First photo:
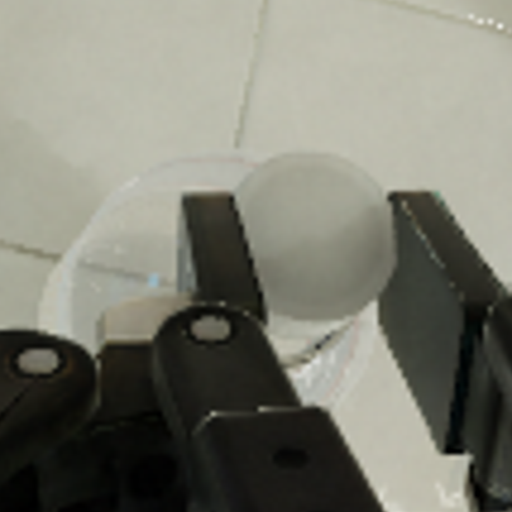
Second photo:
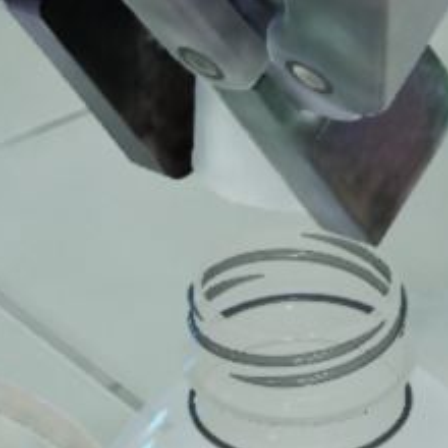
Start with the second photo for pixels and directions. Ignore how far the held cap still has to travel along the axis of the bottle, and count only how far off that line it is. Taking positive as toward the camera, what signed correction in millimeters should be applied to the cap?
+4.3 mm

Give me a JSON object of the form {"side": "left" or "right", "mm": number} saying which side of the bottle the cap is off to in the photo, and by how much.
{"side": "right", "mm": 1.4}

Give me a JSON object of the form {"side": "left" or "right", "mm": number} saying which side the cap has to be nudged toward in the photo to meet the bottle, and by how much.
{"side": "left", "mm": 1.4}

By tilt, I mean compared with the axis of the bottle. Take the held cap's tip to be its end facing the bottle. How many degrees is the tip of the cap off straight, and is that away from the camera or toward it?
7.6°, toward the camera

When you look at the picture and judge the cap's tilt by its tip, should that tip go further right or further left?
The tip should go further right.

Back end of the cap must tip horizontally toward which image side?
Left

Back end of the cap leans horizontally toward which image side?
Right
